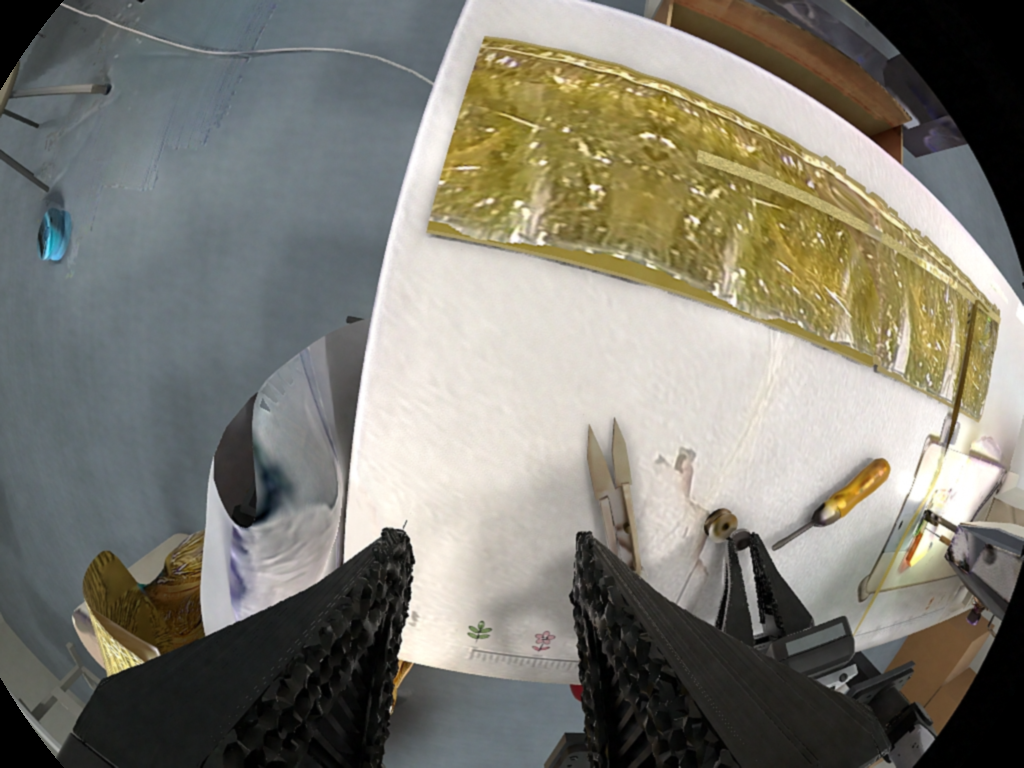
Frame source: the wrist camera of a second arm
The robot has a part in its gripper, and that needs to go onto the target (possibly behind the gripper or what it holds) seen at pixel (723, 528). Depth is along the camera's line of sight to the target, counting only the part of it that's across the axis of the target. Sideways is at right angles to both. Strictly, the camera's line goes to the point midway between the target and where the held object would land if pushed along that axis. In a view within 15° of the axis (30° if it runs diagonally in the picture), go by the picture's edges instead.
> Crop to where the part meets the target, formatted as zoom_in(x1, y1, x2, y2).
zoom_in(680, 480, 780, 580)
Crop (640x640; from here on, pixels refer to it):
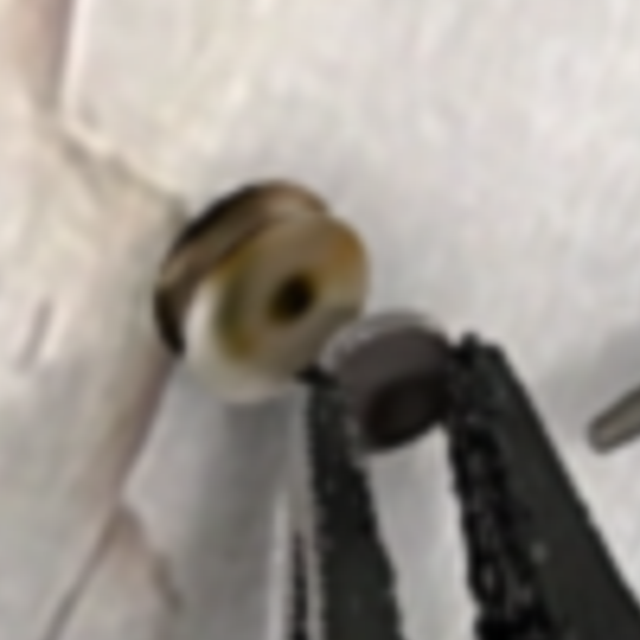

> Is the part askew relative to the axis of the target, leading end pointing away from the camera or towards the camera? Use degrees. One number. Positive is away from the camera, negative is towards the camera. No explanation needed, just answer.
7.8

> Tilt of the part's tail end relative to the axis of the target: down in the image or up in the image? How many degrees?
down, 11.3°

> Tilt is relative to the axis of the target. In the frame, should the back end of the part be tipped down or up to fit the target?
up

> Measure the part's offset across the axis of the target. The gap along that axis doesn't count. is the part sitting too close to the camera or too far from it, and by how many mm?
too far from the camera, 13.3 mm

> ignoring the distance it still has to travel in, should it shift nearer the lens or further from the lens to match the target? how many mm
nearer the lens, 13.3 mm

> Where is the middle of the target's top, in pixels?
(279, 310)

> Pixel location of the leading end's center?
(381, 371)

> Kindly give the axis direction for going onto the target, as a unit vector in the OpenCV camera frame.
[-0.02, -0.18, 0.98]

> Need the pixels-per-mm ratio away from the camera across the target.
6.3

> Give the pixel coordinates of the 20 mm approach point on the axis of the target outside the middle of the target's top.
(366, 402)

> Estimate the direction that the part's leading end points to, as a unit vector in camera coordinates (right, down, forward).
[0.21, -0.23, 0.95]

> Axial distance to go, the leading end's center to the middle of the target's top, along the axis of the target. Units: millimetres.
5.5 mm

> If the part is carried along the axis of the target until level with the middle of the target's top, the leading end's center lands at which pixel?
(358, 347)

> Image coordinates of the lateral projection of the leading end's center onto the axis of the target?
(302, 335)

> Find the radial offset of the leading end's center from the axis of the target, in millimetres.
13.7 mm
